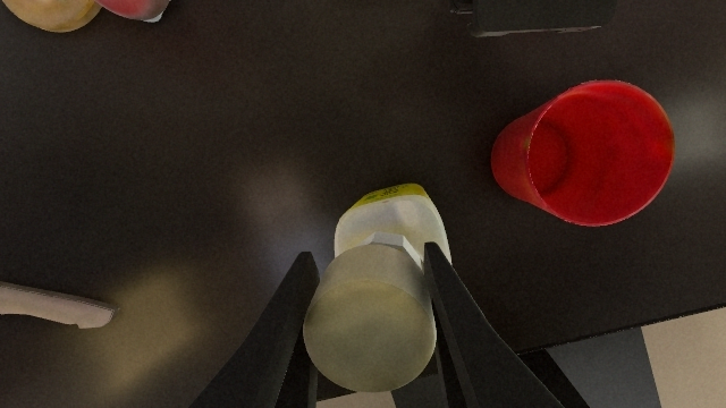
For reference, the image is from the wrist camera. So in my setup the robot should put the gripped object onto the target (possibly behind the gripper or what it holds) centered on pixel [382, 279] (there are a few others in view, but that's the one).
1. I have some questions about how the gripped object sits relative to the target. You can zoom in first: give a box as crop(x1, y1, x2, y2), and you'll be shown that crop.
crop(290, 228, 470, 408)
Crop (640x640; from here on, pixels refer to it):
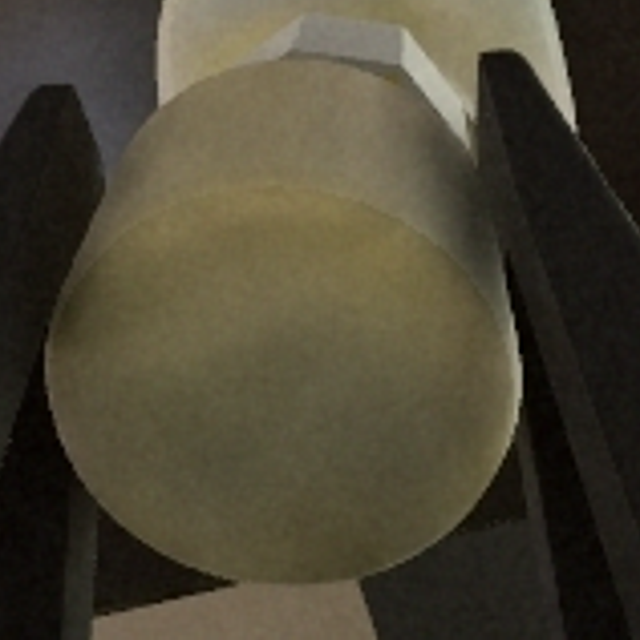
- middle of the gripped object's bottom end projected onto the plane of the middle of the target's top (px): [309, 177]
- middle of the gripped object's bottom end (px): [295, 241]
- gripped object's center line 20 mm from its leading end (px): [280, 393]
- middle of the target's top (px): [327, 184]
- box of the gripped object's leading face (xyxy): [103, 58, 493, 407]
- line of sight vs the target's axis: 21°
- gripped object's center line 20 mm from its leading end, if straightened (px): [270, 358]

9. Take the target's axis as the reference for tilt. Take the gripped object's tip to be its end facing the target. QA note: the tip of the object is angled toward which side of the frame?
Left

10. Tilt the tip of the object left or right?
Right

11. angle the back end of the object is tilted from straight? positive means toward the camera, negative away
-7°

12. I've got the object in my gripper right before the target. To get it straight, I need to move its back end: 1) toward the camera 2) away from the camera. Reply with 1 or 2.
1

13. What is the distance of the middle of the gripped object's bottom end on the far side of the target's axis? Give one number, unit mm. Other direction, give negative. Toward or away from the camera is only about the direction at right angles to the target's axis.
-0.3
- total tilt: 8°
